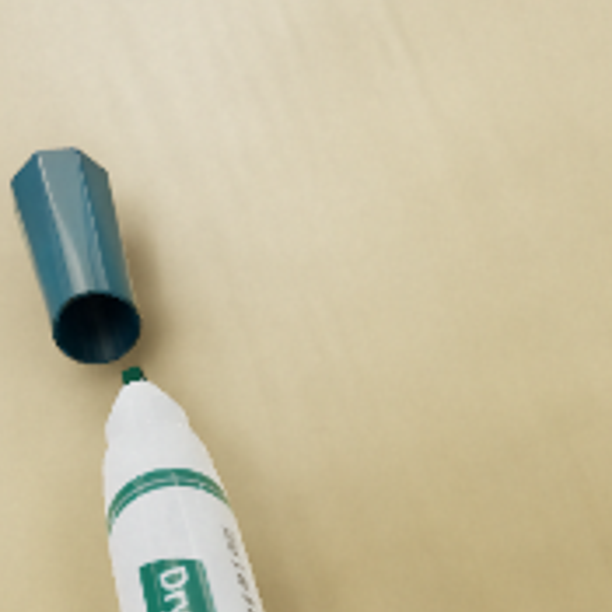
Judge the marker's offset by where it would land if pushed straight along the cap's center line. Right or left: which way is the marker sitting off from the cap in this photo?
right
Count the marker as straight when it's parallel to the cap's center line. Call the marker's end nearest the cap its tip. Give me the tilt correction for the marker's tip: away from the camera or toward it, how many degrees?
Toward the camera, 9°
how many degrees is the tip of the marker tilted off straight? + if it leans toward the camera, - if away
-9°
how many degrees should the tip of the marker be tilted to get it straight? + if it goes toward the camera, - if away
+9°
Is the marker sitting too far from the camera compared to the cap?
No
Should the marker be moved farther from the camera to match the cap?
Yes
